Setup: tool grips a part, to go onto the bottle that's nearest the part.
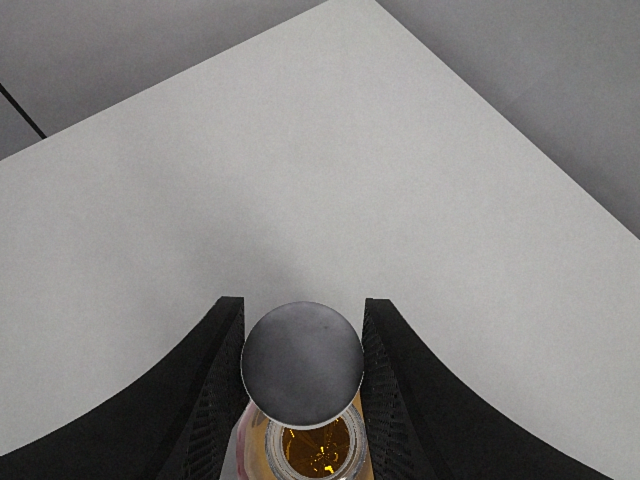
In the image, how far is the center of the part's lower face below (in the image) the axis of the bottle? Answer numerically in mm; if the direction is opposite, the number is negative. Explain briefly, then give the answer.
Lower end at (303, 368), bottle at (314, 435)
Gap along the axis ≈ 9.4 mm
Pushed straight on, it lands at (305, 375)
Its miss has a component of 60.6 px toward the top of the picture
Scale that way ≈ 3.81 px/mm
Offset = 60.6 / 3.81 = 15.9 mm
So: -15.9
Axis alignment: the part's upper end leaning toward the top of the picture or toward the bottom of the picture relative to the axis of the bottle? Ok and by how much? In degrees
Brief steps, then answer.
Lower end at (303, 368)
10 mm back along its center line: (302, 361)
If it were straight, that would be at (301, 361)
The difference has a component of 0.1 px toward the top of the picture
At about 4.11 px/mm, that's 0.1 / 4.11 = 0.0 mm
Its upper end leans asin(0.0 / 10) = 0° that way
So: 0°
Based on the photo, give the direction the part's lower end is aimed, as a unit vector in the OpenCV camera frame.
[-0.01, 0.44, 0.90]
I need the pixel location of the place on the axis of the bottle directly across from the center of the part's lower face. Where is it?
(313, 433)
